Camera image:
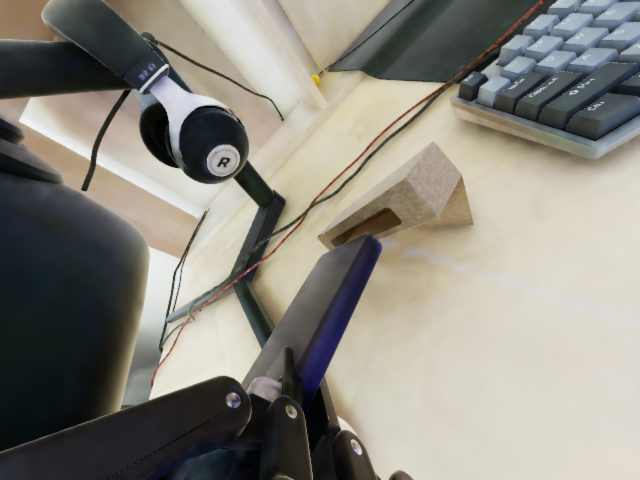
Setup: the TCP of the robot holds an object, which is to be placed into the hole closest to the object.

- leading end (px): [346, 248]
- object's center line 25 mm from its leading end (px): [331, 275]
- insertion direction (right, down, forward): [0.60, -0.67, 0.44]
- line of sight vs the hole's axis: 56°
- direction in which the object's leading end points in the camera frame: [0.50, -0.77, 0.40]
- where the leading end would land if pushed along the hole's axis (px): [357, 234]

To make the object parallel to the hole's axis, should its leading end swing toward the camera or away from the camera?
away

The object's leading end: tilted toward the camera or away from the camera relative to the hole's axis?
toward

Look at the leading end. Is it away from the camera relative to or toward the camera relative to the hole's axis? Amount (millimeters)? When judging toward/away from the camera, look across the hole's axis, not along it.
away, 1.5 mm

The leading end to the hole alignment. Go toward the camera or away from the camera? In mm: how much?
toward, 1.5 mm

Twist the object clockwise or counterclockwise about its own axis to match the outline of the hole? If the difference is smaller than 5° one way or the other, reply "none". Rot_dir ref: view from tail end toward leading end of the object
none

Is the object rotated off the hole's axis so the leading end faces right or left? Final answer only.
left
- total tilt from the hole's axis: 9°
